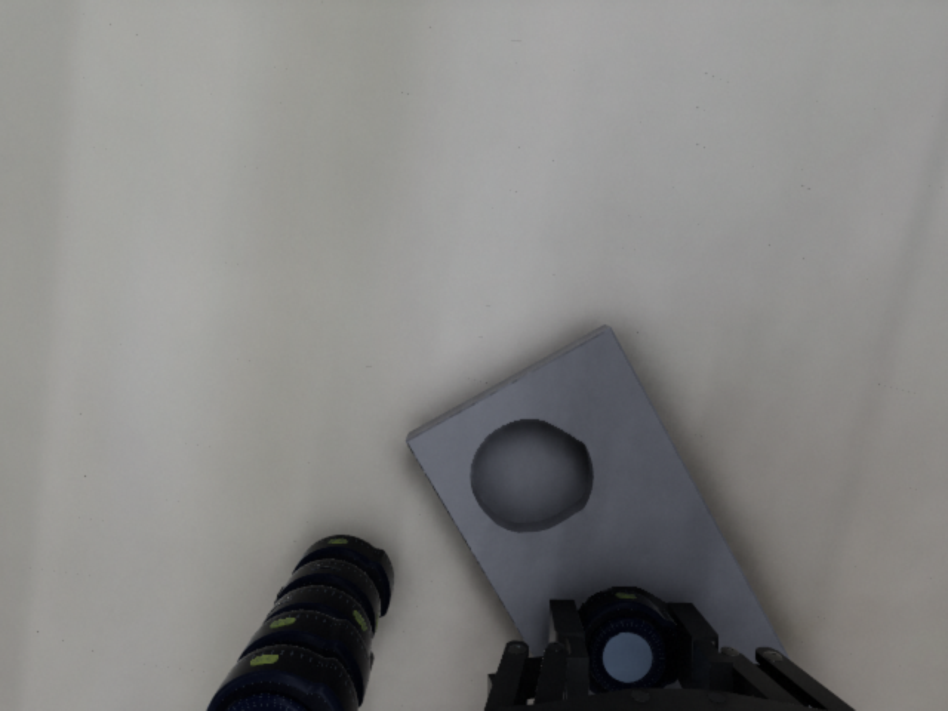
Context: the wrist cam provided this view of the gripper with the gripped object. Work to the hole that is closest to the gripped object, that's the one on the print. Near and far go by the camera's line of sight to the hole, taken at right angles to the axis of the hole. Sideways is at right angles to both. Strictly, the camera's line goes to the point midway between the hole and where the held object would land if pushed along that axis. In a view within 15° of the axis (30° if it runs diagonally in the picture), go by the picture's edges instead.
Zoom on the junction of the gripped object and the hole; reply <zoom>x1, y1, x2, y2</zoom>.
<zoom>510, 481, 740, 711</zoom>
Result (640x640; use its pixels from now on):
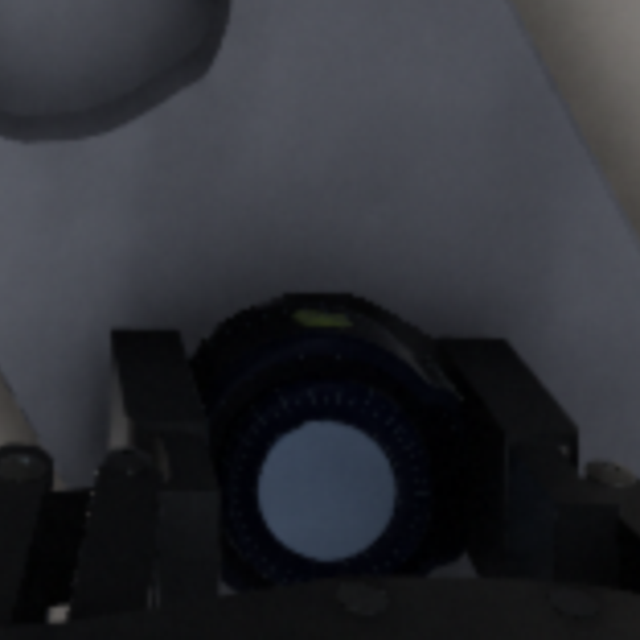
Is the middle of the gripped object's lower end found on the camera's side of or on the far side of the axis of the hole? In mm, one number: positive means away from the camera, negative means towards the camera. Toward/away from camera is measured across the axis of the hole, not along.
-3
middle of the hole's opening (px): (320, 441)
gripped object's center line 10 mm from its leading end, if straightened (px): (331, 494)
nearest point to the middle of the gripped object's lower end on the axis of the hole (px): (327, 459)
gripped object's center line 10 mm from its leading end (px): (330, 480)
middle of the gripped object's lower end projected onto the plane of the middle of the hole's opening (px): (302, 418)
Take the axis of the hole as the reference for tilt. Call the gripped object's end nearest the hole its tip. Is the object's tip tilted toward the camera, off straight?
No.
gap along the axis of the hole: 3 mm
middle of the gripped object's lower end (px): (309, 435)
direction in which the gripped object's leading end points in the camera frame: [0.02, 0.00, 1.00]
